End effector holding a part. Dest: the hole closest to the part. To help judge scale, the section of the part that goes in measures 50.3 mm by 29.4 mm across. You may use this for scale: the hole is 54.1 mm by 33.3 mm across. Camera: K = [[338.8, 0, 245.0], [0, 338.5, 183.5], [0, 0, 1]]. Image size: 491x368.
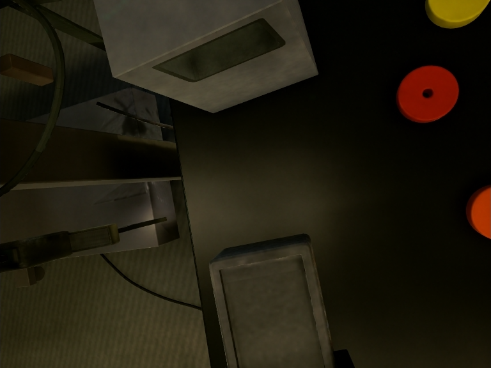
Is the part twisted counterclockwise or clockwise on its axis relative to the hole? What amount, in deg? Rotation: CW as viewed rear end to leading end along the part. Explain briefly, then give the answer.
Across its leading end, its midline runs from (214, 253) to (309, 235)
Matched to the hole, that would run from (217, 251) to (309, 238)
So it's rolled about 14° clockwise
Answer: clockwise, 14°

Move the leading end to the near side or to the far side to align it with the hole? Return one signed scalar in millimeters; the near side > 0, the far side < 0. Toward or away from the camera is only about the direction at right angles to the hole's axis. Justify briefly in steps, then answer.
Leading end at (261, 245), hole at (222, 55)
Gap along the axis ≈ 96.2 mm
Pushed straight in, it lands at (212, 61)
Its miss has a component of 3.2 px to the far side
Scale that way ≈ 0.83 px/mm
Offset = 3.2 / 0.83 = 3.9 mm
Answer: 3.9

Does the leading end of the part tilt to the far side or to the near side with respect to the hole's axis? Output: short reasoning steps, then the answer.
If it were straight, the part would be seen about 98° from end-on
It's seen about 100° from end-on
Its rear end leans 100 - 98 = 2° to the far side, so its leading end points to the near side
Answer: near side

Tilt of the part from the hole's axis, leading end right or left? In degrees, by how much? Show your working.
Leading end at (261, 245)
50 mm back along its center line: (281, 343)
If it were straight, that would be at (287, 343)
The difference has a component of 6.0 px left
At about 2.02 px/mm, that's 6.0 / 2.02 = 3.0 mm
Its rear end leans asin(3.0 / 50) = 3° that way, so its leading end points right
Answer: right, 3°

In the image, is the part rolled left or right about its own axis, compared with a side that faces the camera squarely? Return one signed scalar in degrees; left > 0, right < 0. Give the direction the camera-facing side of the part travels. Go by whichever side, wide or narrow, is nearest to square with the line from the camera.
5
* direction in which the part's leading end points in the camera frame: [-0.20, -0.98, 0.01]
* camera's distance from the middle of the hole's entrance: 18.1 cm
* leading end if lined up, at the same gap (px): (272, 243)
